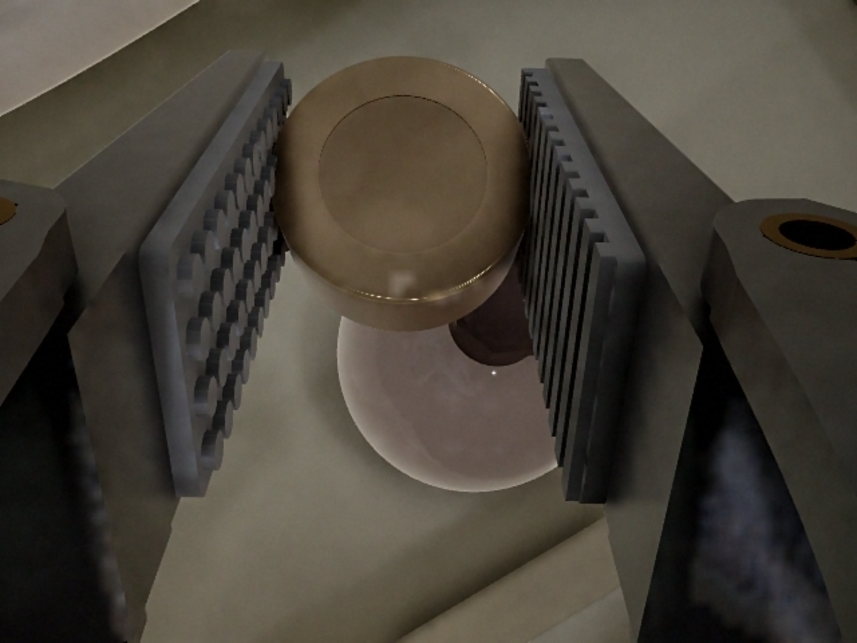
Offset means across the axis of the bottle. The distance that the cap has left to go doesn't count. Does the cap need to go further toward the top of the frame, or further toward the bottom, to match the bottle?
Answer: Further toward the top
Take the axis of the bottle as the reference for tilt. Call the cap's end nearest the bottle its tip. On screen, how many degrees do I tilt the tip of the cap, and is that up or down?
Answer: 4°, up
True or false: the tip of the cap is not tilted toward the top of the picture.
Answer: True
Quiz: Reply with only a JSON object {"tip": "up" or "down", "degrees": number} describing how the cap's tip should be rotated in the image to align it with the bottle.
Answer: {"tip": "up", "degrees": 4}
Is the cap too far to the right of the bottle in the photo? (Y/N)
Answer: N
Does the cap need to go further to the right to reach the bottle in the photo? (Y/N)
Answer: Y
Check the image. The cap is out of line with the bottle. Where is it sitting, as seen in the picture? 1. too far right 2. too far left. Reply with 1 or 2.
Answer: 2
